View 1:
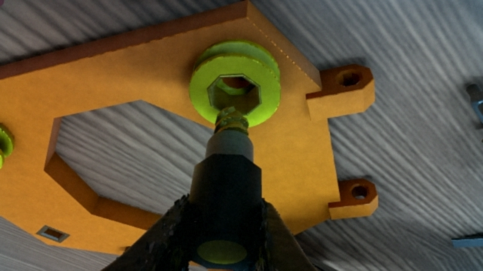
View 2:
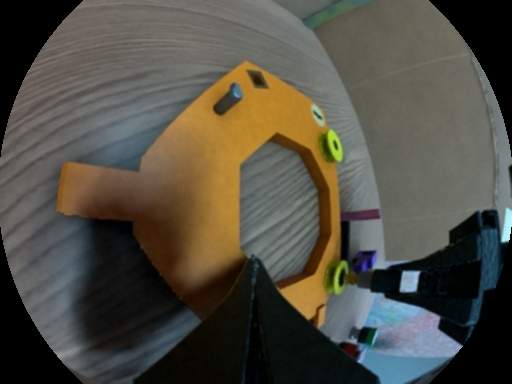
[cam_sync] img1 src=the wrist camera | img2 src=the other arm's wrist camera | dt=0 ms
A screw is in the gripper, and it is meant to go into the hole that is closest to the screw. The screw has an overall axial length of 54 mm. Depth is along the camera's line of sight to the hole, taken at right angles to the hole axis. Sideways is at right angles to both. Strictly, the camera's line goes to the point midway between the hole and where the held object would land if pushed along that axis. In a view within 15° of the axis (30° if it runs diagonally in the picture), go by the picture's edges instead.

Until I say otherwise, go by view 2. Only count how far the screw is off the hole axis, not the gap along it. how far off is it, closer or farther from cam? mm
closer, 6.2 mm
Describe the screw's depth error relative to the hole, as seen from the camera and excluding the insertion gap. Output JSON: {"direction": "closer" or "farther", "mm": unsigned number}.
{"direction": "closer", "mm": 6.2}
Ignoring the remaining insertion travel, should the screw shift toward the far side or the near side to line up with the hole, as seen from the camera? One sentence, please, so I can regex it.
It should shift toward the far side.
